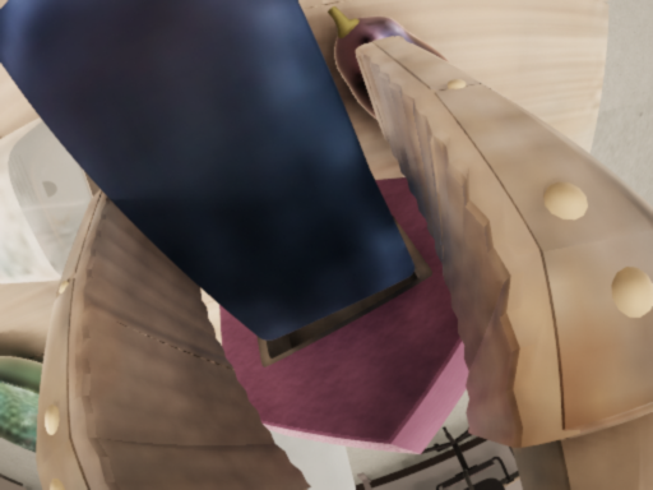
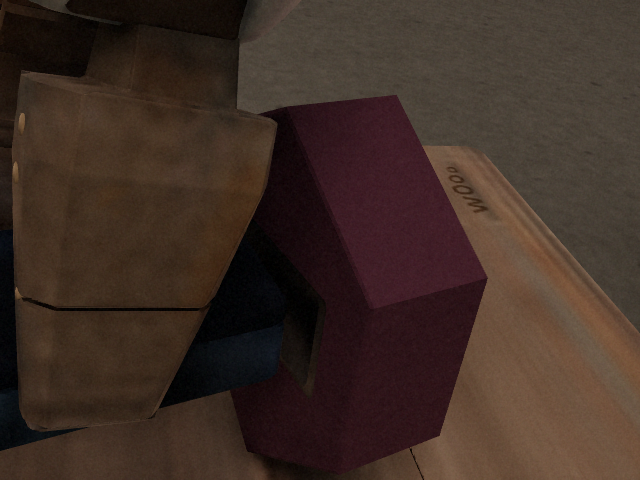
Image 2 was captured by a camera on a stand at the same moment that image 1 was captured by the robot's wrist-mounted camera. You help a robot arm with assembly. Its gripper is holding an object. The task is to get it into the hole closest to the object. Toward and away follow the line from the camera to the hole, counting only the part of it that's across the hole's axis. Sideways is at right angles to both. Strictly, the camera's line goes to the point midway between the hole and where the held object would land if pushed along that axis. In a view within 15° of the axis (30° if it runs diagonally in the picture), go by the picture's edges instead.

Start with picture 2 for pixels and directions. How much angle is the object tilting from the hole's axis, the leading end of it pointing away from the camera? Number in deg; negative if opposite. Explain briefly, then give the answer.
Leading end at (250, 282)
50 mm back along its center line: (90, 312)
If it were straight, that would be at (93, 318)
The difference has a component of 2.2 px further from the camera
At about 0.71 px/mm, that's 2.2 / 0.71 = 3.1 mm
Its tail end leans asin(3.1 / 50) = 4° that way, so its leading end points nearer to the camera
Final answer: -4

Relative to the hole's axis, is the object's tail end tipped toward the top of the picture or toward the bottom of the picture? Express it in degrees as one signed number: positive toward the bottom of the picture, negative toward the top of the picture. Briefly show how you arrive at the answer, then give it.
Leading end at (250, 282)
50 mm back along its center line: (90, 312)
If it were straight, that would be at (93, 318)
The difference has a component of 6.4 px toward the top of the picture
At about 3.46 px/mm, that's 6.4 / 3.46 = 1.8 mm
Its tail end leans asin(1.8 / 50) = 2° that way, so its leading end points toward the bottom of the picture
Final answer: -2

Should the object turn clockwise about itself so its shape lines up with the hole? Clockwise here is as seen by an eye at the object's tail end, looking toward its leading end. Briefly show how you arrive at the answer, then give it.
Across its leading end, its midline runs from (247, 316) to (254, 245)
Matched to the hole, that would run from (247, 317) to (253, 244)
So it's rolled about 2° clockwise
Final answer: no
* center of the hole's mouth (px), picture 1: (330, 287)
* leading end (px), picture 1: (330, 282)
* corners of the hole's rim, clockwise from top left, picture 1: (258, 295), (384, 219), (422, 275), (269, 360)
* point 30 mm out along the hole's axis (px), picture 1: (287, 238)
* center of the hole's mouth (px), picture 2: (264, 287)
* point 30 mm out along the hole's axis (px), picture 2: (175, 307)
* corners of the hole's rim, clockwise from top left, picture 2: (227, 195), (319, 301), (305, 389), (221, 275)
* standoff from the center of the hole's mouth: 4.1 mm
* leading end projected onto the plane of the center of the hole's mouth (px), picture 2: (262, 279)
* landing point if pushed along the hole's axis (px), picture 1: (335, 287)

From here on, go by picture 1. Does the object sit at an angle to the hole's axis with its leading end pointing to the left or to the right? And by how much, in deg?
left, 4°

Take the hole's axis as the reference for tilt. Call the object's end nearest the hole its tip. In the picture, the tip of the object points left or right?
left
